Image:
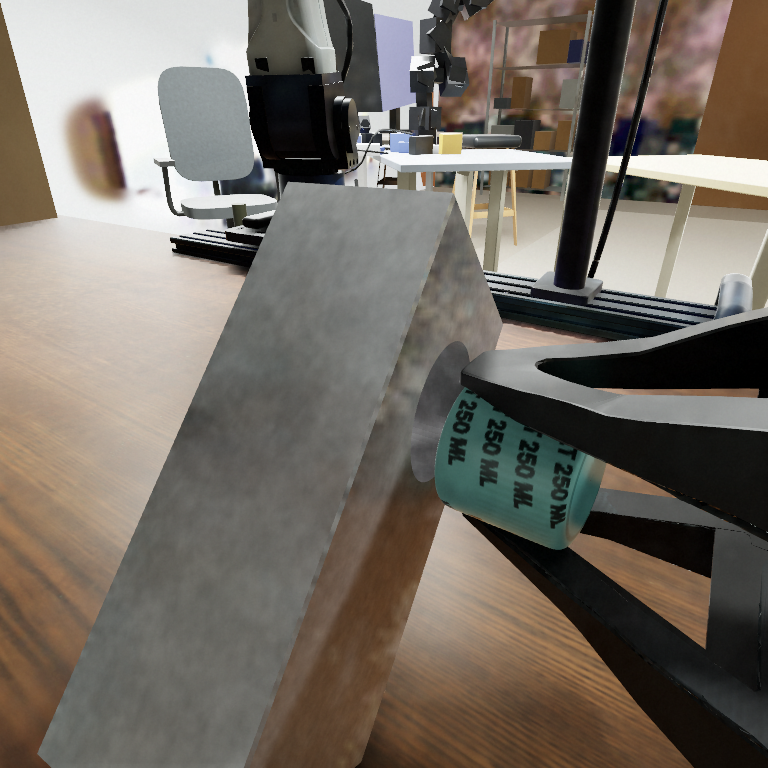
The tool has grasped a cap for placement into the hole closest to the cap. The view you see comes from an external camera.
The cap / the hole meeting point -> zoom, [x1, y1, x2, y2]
[310, 270, 660, 620]
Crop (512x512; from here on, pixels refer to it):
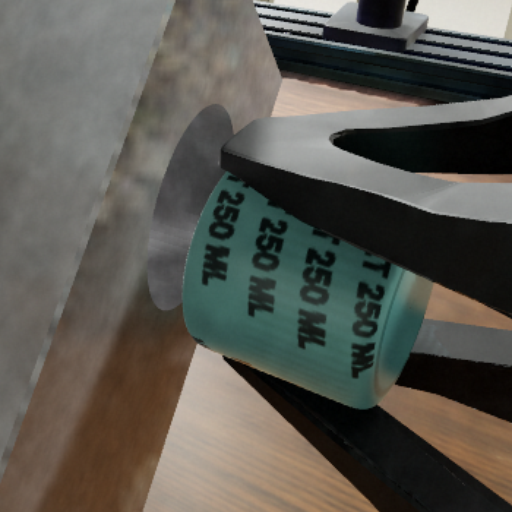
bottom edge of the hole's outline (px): (166, 310)
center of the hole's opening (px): (195, 208)
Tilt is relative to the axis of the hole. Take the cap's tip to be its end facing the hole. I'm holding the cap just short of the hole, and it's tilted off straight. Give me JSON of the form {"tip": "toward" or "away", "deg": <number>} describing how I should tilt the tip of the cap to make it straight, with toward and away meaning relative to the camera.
{"tip": "toward", "deg": 8}
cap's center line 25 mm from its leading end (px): (386, 299)
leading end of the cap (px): (232, 245)
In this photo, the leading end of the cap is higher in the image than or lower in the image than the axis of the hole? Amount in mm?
lower, 4.1 mm
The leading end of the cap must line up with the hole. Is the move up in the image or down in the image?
up
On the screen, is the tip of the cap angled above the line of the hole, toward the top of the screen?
Yes
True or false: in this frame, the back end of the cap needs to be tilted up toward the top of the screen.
True
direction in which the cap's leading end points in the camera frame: [-0.79, -0.25, 0.56]
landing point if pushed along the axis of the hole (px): (195, 234)
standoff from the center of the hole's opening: 6.4 mm
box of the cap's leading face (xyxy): [175, 146, 279, 342]
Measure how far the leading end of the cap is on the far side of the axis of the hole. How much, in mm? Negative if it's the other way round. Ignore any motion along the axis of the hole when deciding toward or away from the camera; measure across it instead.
4.0
